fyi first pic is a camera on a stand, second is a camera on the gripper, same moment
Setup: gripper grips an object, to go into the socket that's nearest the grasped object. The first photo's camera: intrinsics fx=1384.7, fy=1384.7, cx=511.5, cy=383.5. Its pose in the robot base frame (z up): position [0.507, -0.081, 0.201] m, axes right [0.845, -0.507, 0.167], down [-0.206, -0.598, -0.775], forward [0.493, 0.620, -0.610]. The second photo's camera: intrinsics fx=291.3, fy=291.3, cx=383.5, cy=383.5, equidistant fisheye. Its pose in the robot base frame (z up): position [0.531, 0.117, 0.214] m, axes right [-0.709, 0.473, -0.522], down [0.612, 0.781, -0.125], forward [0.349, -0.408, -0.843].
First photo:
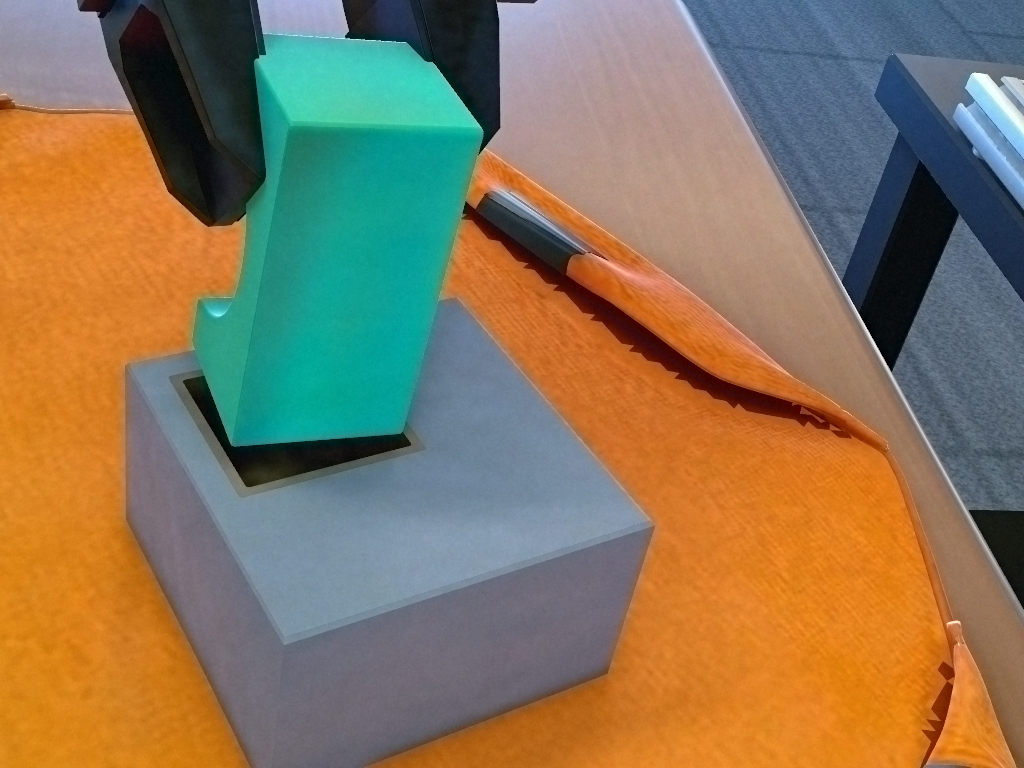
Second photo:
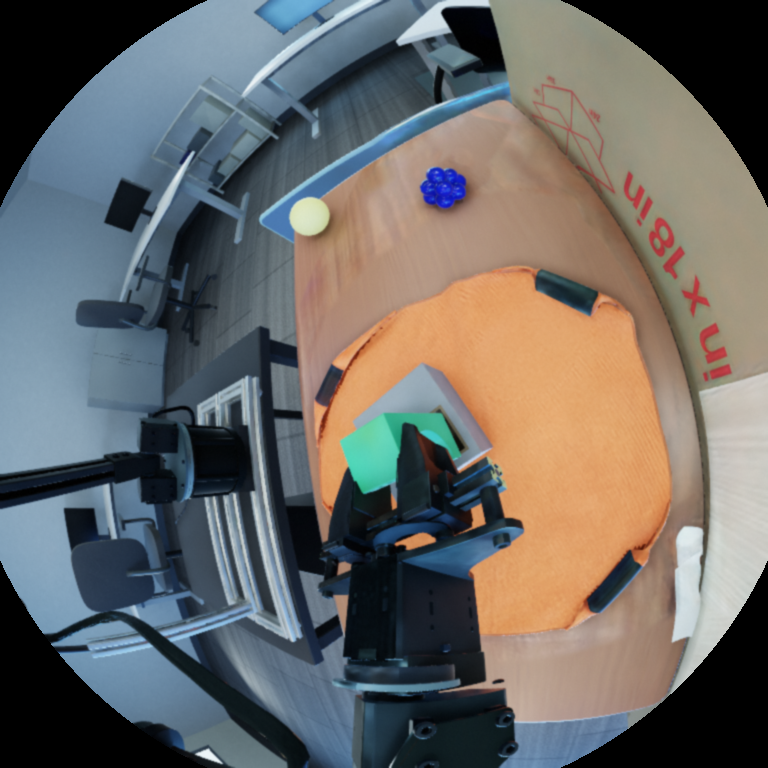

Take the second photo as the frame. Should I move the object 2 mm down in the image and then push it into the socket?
Not yet. That move goes the wrong way. Swing the object's tail end 5° towards the camera, pivoting on its leading end. Roll it 8° counterclockwise, as seen from its tail end. Shift the object 2 mm up in the image. Then slide it straight in.
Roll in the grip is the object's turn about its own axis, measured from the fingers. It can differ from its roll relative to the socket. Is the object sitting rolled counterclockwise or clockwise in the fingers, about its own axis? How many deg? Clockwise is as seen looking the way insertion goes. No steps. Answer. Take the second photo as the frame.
Clockwise, 6°
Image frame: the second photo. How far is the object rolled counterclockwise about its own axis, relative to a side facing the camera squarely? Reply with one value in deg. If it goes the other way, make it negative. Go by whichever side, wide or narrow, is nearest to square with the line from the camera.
15
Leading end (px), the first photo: [295, 388]
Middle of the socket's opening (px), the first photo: [296, 412]
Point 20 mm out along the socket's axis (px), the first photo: [305, 321]
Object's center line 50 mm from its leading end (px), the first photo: [347, 137]
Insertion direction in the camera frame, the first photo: [-0.17, 0.77, 0.61]
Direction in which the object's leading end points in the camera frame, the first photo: [-0.25, 0.78, 0.58]
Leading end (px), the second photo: [431, 445]
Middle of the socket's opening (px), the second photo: [433, 441]
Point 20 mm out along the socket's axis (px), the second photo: [420, 443]
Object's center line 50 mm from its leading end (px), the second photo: [383, 454]
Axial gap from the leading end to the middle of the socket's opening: 4 mm
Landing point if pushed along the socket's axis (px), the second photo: [434, 444]
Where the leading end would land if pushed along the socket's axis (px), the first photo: [293, 405]
